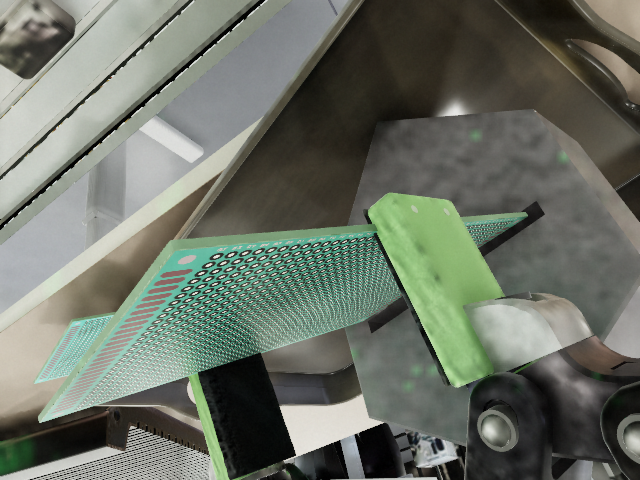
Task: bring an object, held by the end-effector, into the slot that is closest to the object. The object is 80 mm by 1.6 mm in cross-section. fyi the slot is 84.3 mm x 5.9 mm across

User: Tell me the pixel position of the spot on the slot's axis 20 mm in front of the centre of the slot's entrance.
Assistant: [407, 266]

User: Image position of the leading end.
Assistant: [432, 274]

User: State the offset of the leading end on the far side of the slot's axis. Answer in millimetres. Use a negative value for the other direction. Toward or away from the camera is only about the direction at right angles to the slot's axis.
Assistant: -0.3

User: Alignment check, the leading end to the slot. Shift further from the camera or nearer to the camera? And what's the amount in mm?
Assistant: further, 0.3 mm

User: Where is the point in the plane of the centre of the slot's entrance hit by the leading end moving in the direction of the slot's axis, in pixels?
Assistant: [443, 277]

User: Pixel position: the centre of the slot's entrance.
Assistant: [443, 275]

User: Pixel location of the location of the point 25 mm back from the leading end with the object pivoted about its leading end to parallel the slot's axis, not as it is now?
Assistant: [385, 261]

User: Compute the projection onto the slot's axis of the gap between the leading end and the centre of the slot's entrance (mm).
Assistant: 6.4 mm

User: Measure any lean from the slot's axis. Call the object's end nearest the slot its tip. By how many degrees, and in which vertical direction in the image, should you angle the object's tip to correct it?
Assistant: 15° down

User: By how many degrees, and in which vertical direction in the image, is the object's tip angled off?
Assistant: 15° up

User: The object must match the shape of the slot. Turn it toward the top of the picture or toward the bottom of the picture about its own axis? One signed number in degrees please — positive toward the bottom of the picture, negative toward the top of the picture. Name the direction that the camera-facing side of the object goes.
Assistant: -3

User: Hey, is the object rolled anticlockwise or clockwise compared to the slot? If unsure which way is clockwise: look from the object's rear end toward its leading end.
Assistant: clockwise

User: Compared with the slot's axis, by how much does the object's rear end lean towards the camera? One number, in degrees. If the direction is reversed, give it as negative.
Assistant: 11

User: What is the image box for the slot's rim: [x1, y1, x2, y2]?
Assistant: [367, 200, 545, 333]
